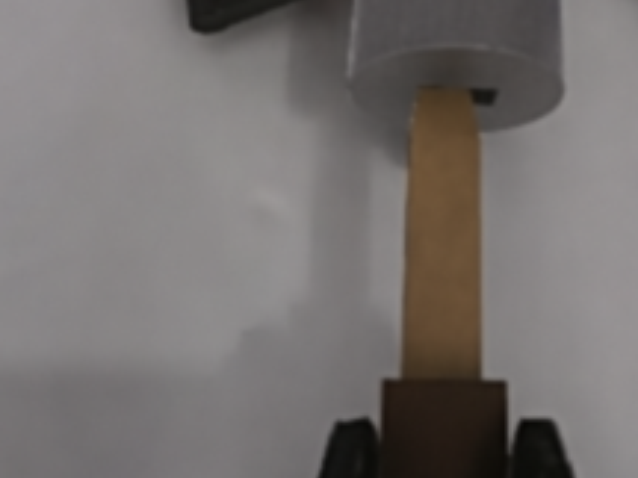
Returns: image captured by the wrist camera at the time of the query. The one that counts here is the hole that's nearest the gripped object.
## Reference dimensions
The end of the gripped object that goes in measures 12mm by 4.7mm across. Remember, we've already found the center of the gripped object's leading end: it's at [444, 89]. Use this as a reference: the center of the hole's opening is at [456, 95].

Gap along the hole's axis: 2 mm
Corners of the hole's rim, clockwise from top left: [417, 85], [498, 89], [493, 105], [415, 101]
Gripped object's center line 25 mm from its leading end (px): [442, 237]
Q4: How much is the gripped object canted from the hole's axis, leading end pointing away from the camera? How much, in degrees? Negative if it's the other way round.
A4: -5
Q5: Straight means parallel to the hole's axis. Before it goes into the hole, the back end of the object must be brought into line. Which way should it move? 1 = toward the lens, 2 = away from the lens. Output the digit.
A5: 1
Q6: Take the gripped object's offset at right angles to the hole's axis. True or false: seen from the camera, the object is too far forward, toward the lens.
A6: True
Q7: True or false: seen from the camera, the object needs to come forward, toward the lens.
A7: False
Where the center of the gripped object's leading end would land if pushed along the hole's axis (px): [444, 77]
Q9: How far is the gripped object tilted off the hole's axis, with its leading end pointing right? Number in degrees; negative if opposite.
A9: 0
